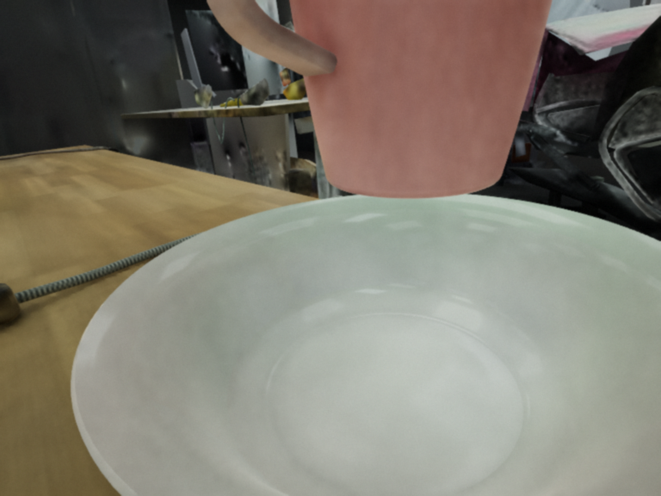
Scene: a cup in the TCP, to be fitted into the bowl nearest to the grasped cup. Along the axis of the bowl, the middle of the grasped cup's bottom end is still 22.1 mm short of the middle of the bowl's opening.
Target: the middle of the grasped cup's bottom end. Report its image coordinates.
(409, 177)

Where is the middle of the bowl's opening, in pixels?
(385, 263)

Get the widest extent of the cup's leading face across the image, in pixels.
173 px

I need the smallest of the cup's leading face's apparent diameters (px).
39 px

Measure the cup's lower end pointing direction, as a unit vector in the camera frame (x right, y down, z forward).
[0.05, 0.92, 0.39]

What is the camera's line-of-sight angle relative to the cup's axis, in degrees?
77°

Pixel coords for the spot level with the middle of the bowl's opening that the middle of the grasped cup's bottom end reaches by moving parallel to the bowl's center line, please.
(410, 246)

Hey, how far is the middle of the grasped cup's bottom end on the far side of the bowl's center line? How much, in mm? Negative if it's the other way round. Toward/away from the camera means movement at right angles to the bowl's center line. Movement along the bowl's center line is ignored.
+12.4

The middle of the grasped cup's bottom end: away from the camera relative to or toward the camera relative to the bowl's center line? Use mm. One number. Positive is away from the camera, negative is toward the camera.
+12.4

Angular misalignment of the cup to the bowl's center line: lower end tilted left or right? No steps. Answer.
left

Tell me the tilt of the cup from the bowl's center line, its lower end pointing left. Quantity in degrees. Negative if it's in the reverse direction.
+2

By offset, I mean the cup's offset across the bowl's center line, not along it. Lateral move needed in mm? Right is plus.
-7.5 mm

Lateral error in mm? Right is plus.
7.5 mm
